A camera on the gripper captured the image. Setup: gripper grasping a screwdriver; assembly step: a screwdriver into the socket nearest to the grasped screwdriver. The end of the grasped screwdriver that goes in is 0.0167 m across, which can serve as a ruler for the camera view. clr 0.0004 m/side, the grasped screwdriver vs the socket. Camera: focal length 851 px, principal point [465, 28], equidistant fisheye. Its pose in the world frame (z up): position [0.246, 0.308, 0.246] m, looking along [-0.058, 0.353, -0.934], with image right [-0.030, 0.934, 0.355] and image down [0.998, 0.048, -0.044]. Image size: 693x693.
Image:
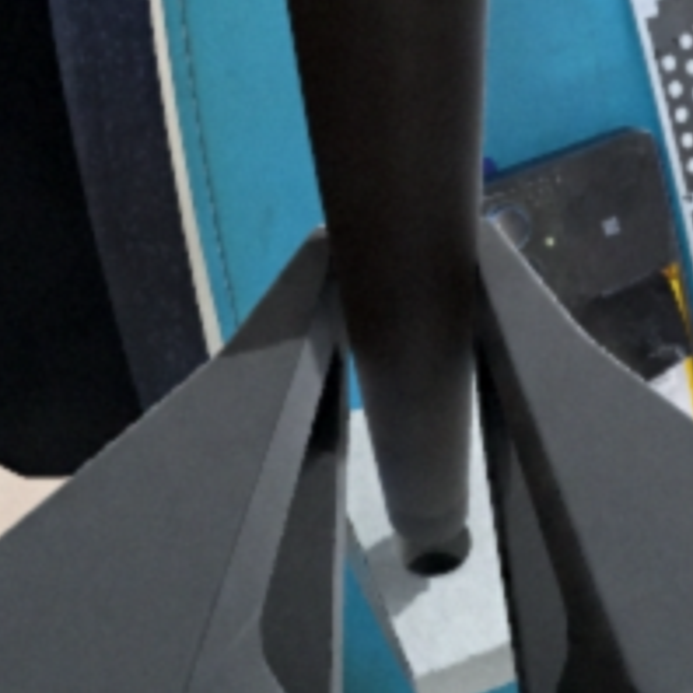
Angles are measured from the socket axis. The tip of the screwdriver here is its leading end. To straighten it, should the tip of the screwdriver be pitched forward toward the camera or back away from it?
The tip should be pitched forward toward the camera.

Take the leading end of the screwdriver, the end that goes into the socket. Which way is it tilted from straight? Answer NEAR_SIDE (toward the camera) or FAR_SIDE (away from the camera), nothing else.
FAR_SIDE

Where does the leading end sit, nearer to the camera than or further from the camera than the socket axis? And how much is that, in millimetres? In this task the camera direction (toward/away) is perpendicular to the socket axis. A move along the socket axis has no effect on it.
0.4 mm nearer

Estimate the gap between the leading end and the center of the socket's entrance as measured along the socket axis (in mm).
19.1

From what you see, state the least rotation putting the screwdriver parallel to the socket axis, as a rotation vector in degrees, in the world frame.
[1, -4, -1]

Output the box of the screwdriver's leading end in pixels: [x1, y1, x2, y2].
[387, 474, 468, 547]

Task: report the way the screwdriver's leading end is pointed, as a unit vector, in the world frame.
[0.75, 0.25, -0.61]

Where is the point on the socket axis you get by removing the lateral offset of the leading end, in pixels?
[427, 508]

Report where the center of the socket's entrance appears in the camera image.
[431, 541]

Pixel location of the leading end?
[427, 510]

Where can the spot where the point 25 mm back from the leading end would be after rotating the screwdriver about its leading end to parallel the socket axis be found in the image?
[421, 456]

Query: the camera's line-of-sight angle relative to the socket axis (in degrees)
22

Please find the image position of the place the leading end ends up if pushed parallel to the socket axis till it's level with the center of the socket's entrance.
[431, 543]

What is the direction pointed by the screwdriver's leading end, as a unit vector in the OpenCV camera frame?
[-0.01, 0.79, 0.61]
